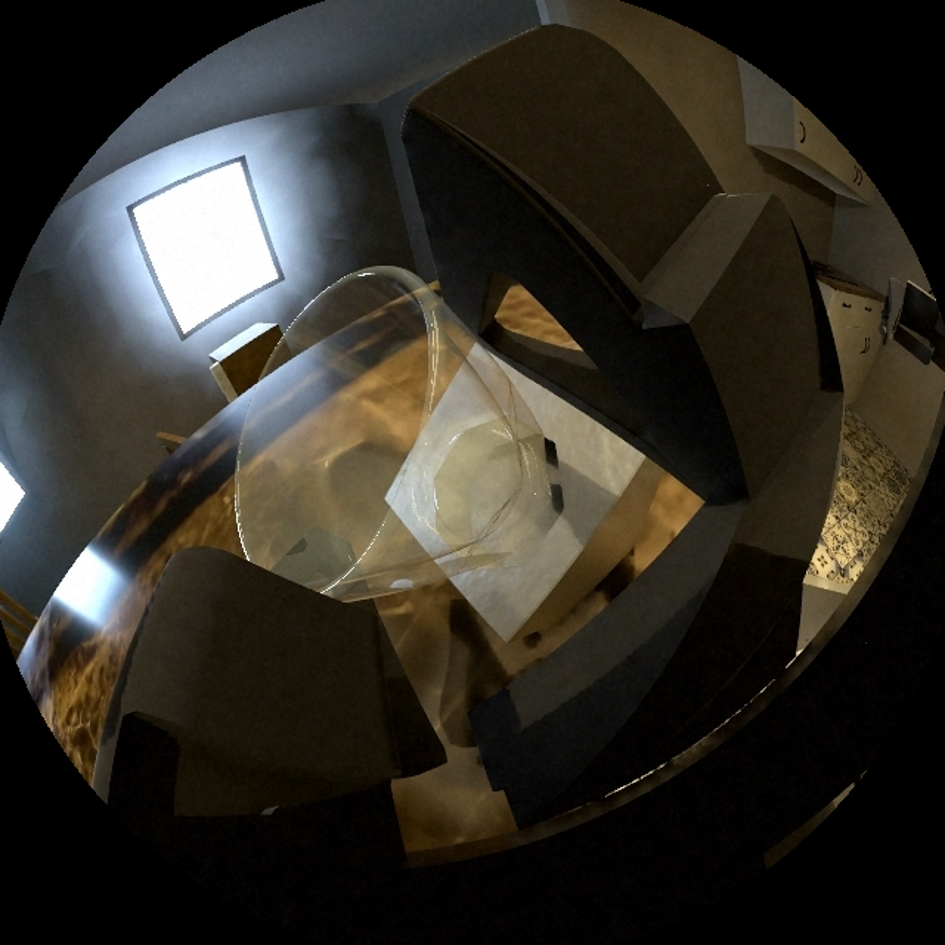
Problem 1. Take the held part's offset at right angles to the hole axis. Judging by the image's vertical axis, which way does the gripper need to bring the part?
Down
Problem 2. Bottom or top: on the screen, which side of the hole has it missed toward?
top
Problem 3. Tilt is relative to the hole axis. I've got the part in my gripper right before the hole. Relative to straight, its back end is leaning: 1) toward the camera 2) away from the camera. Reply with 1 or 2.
1
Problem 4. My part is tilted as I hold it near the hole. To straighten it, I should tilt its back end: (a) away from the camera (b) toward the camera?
a
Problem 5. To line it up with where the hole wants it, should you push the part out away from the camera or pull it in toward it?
Push out
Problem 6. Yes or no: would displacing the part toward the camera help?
No
